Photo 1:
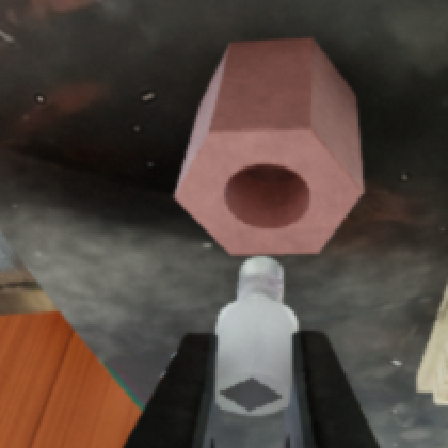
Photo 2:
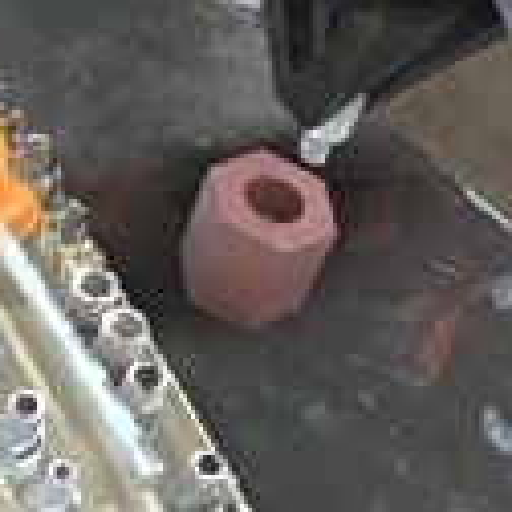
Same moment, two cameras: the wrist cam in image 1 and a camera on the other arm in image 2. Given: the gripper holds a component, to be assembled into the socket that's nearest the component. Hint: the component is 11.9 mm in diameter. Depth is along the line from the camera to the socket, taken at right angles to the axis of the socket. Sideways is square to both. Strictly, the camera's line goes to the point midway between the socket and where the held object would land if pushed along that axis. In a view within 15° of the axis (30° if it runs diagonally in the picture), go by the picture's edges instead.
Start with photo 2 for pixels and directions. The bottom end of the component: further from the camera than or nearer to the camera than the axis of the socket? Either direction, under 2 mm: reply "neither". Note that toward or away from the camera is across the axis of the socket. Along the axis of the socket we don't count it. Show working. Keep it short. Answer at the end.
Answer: Photo 2: leading end at [312, 154], socket at [274, 199]
Photo 1: leading end at [261, 270], socket at [267, 197]
Let g be the gap along the axis, d the offset away from photo 2's camera, and s the offset to the right in photo 2
s ≈ 4.0 mm
In photo 2 it looks 15.0 mm out along the axis: 0.72 g + 0.7 d - 0.01 s = 15.0
In photo 1 it looks 0.5 mm across the axis (right is positive): -0.73 d - 0.68 s = 0.5
Solving: g = 25.2 mm, d = -4.4 mm
=> Nearer
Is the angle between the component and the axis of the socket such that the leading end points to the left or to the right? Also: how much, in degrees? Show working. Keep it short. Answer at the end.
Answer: Leading end at [312, 154]
10 mm back along its center line: [323, 128]
If it were straight, that would be at [324, 127]
The difference has a component of 0.3 px to the left
At about 4.14 px/mm, that's 0.3 / 4.14 = 0.1 mm
Its back end leans asin(0.1 / 10) = 1° that way, so its leading end points to the right
=> 1° right
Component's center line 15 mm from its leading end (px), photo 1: [255, 341]
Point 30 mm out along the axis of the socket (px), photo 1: [253, 313]
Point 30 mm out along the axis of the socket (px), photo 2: [307, 125]
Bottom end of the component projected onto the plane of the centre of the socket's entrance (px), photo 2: [283, 216]
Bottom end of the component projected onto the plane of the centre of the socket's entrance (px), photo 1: [272, 174]
